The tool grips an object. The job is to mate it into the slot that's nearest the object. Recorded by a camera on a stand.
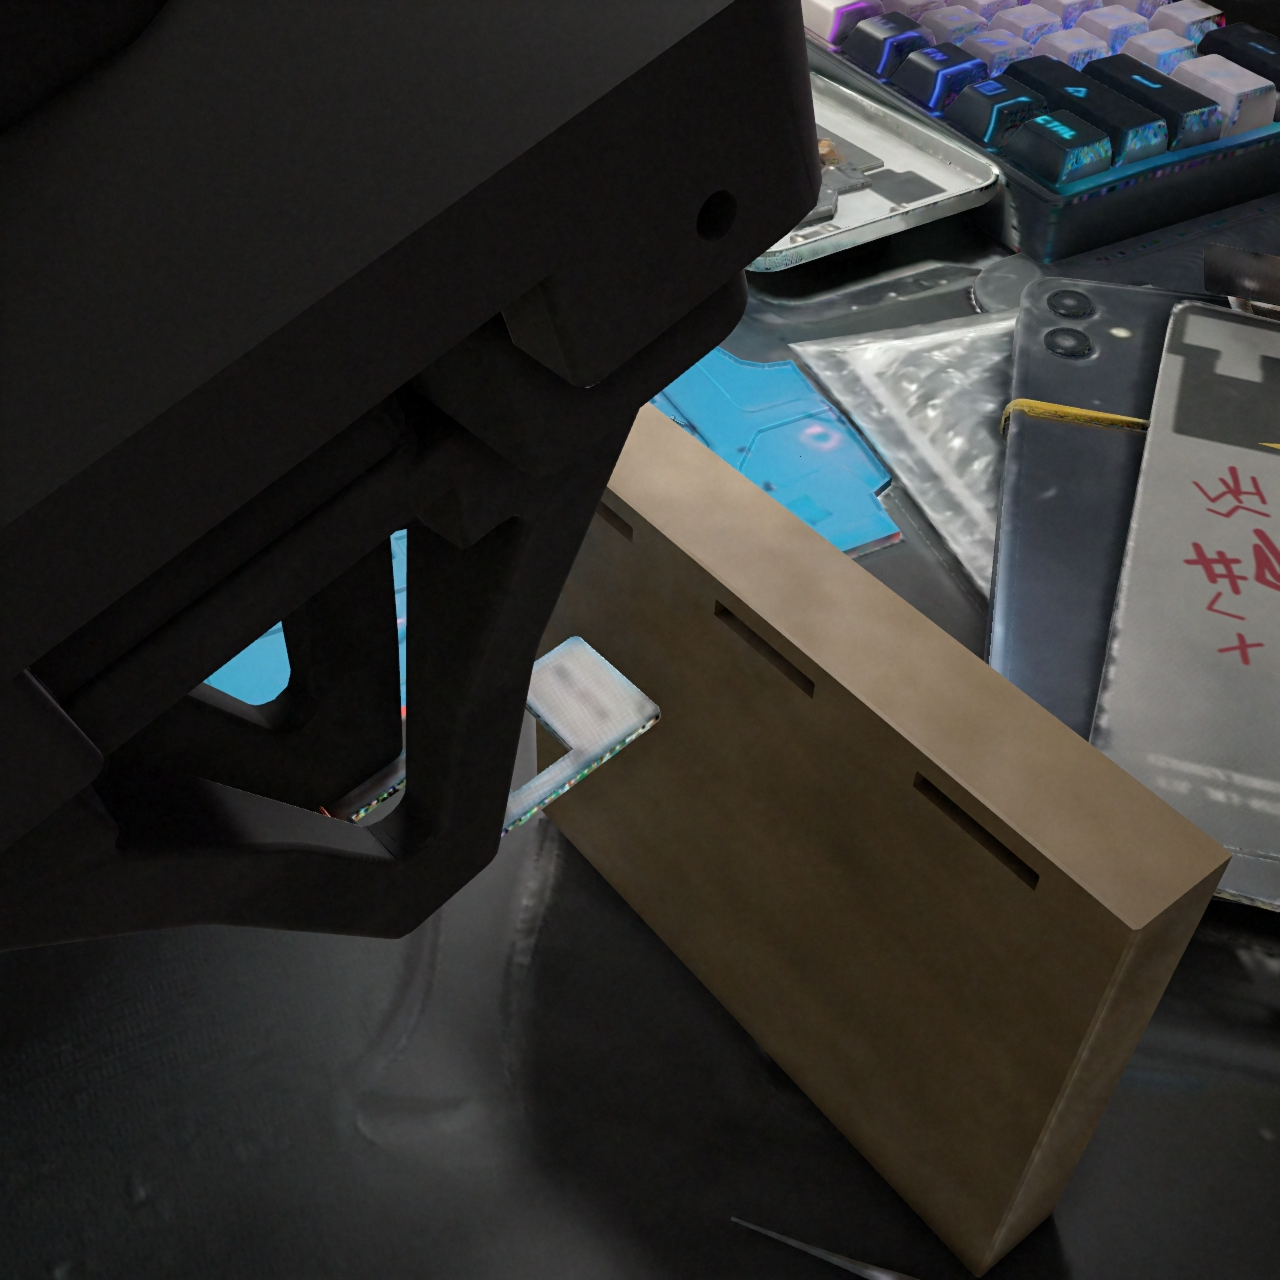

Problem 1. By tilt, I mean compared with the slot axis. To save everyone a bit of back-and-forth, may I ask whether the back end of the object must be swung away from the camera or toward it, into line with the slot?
Toward

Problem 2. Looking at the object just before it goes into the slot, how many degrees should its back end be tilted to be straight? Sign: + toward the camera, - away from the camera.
+8°

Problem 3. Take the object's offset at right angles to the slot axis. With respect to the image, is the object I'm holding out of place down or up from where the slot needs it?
up

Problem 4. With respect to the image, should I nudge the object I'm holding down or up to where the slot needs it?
down

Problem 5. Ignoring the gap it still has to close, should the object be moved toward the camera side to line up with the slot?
Yes

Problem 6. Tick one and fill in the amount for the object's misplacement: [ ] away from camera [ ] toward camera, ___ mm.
Away from camera, 3.1 mm

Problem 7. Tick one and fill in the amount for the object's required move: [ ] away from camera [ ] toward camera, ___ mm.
Toward camera, 3.1 mm

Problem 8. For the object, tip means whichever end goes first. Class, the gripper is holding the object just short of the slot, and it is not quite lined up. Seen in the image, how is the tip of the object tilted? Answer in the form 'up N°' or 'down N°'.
up 6°

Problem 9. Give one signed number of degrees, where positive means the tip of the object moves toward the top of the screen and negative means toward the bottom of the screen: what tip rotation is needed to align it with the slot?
-6

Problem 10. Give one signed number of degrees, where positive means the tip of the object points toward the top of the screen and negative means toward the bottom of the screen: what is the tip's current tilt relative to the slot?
6
